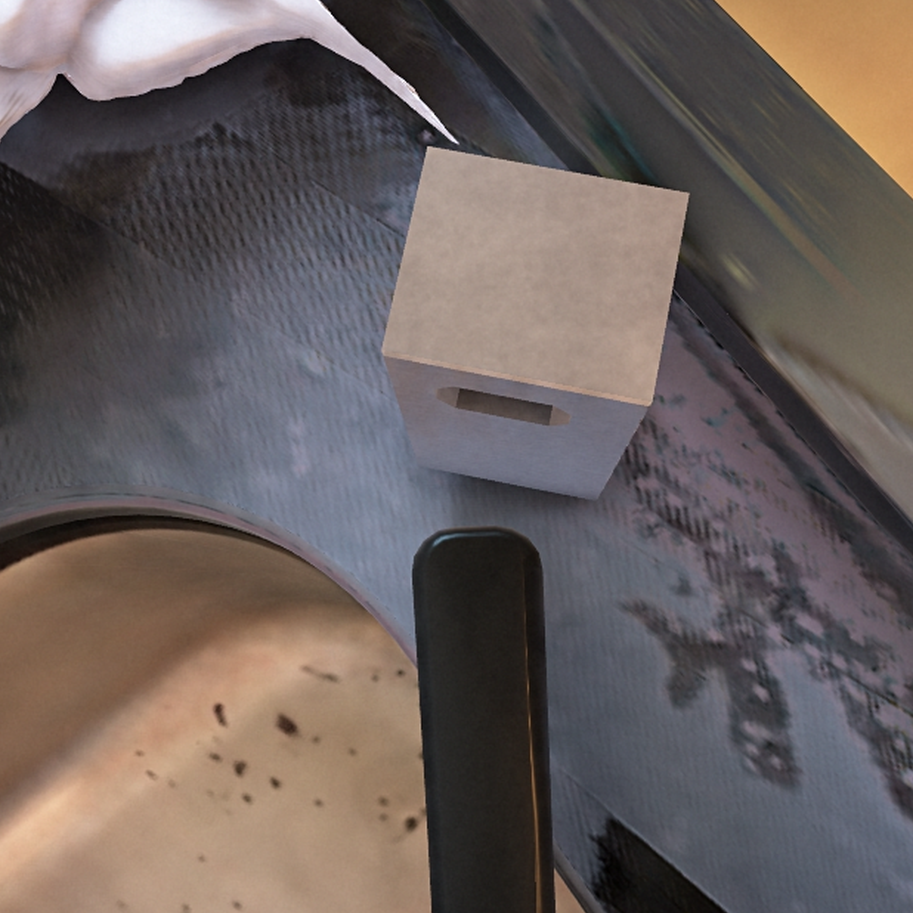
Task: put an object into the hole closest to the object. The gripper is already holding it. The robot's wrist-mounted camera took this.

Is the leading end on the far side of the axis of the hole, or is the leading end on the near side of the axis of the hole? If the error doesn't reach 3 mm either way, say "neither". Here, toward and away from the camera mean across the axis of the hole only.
neither
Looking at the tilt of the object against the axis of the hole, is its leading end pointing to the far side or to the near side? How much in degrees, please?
Far side, 4.1°
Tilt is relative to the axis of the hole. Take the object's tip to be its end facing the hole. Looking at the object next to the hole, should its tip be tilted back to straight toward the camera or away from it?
Its tip should be tilted back toward the camera.
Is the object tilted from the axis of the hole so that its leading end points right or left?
Left
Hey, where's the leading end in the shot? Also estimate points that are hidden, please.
(474, 529)
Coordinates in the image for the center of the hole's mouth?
(502, 406)
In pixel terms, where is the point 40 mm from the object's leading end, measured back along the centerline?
(488, 833)
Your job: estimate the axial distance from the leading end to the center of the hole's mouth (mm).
18 mm
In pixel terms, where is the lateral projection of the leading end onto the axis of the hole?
(477, 529)
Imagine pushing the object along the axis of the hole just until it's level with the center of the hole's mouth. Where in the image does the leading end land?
(499, 407)
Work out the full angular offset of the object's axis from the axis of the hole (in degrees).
14.5°
